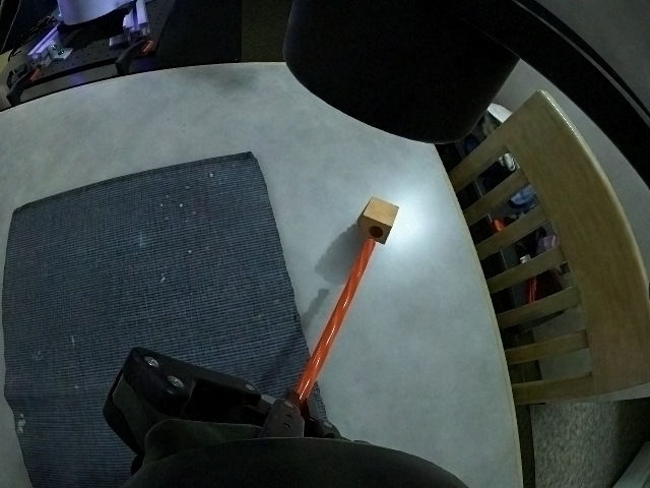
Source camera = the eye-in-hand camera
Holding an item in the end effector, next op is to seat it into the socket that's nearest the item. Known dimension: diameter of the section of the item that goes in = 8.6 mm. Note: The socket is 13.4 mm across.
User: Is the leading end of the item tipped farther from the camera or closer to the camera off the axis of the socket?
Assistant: farther
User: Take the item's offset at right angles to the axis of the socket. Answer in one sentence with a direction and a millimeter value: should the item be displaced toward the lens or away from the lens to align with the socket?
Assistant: It should be displaced 2 mm toward the lens.
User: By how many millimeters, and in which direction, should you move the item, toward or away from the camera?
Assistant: 2 mm toward the camera
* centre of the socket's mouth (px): (376, 231)
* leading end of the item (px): (370, 242)
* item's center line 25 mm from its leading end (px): (362, 261)
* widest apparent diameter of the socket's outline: 15 px
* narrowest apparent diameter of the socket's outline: 11 px
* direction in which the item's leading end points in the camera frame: [0.37, -0.61, 0.70]
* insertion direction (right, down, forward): [0.38, -0.63, 0.67]
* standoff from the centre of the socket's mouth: 13 mm
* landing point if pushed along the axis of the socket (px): (374, 233)
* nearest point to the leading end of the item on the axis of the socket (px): (372, 241)
